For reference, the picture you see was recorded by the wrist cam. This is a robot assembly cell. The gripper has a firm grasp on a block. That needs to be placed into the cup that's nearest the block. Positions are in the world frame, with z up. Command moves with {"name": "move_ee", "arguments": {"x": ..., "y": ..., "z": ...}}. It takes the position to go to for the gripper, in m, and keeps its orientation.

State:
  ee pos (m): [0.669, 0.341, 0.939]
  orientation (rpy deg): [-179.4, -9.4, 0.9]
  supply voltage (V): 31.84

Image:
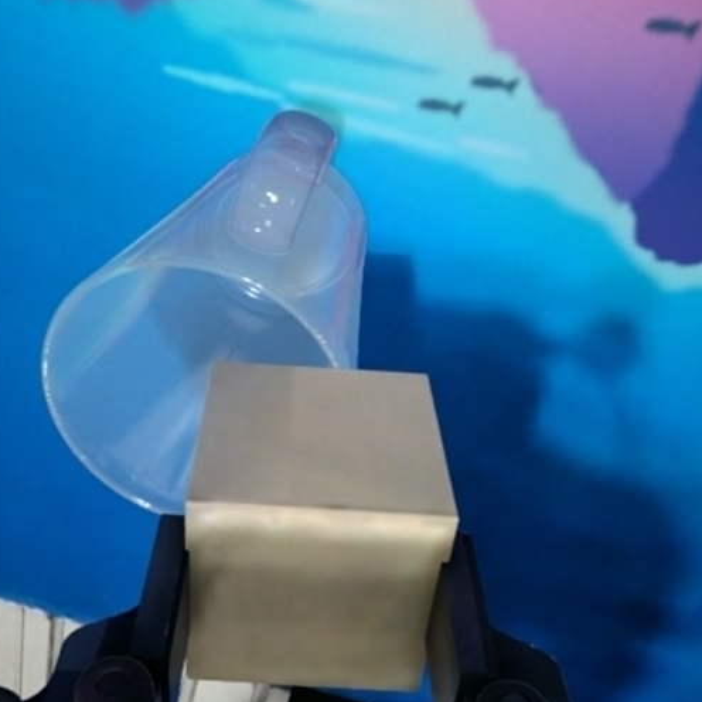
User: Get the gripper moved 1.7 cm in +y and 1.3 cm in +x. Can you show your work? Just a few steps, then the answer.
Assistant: Now at [0.669, 0.341, 0.939]
Move by [0.013, 0.017, 0.000]
x: 0.669 + 0.013 = 0.682
y: 0.341 + 0.017 = 0.358
z: 0.939 + 0.000 = 0.939
So: {"name": "move_ee", "arguments": {"x": 0.682, "y": 0.358, "z": 0.939}}
